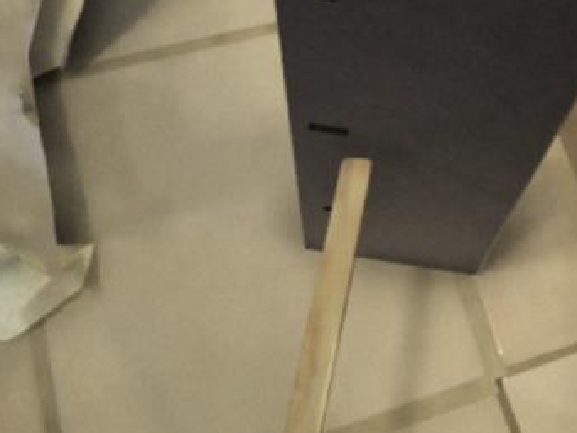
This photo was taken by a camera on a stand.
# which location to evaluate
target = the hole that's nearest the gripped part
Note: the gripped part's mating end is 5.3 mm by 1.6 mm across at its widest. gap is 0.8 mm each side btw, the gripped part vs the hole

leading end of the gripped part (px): (358, 160)
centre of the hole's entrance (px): (328, 129)
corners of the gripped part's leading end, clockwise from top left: (342, 157), (372, 159), (374, 162), (343, 160)
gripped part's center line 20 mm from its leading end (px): (334, 276)
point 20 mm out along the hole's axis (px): (303, 246)
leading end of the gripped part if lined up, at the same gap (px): (324, 151)
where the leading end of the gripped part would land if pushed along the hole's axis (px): (362, 139)
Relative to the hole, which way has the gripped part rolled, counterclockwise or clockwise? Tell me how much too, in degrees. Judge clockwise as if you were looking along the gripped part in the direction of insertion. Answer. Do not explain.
13° counterclockwise
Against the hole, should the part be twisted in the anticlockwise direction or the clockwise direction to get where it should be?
clockwise
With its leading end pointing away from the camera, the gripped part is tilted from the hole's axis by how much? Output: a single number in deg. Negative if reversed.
4
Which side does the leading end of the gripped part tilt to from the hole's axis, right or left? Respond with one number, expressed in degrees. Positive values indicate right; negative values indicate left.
0
